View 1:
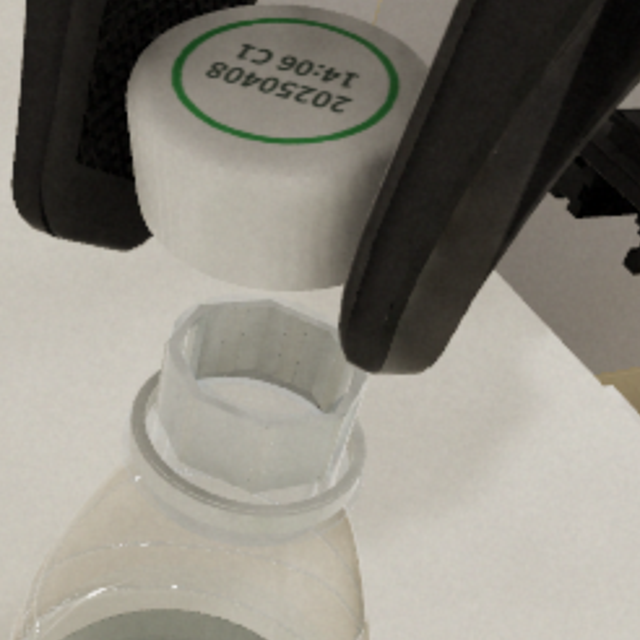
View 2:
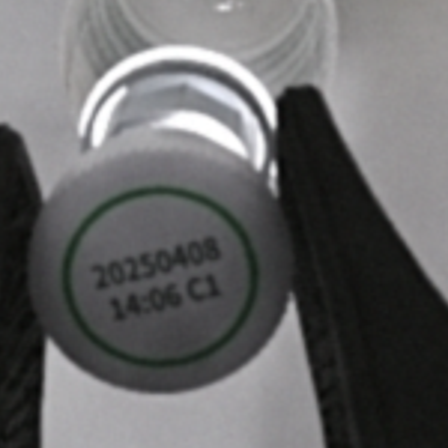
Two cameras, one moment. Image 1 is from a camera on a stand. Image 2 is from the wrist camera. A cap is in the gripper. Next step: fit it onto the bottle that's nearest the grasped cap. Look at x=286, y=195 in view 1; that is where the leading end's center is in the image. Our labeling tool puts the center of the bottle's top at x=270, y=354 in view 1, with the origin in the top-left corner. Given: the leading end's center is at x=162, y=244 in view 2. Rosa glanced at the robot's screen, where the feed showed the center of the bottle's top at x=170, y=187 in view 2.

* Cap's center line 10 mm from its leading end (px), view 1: x=286, y=114
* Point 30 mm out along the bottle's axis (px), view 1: x=323, y=138
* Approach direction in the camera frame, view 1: [-0.27, 0.71, 0.65]
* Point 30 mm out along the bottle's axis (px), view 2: x=149, y=292
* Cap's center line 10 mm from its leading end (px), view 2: x=160, y=268
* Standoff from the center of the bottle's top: 23.6 mm
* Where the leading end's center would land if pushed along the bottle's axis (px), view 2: x=177, y=168
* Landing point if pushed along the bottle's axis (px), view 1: x=247, y=361
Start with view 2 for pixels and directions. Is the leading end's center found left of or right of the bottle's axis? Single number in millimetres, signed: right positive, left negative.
0.4
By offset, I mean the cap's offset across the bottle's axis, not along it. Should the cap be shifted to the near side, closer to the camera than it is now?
No
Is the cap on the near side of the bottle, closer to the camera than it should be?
Yes
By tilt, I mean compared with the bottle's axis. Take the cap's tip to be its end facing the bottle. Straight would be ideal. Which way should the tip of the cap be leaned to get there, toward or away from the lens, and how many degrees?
Toward the lens, 13°
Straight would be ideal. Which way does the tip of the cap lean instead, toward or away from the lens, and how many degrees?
Away from the lens, 13°
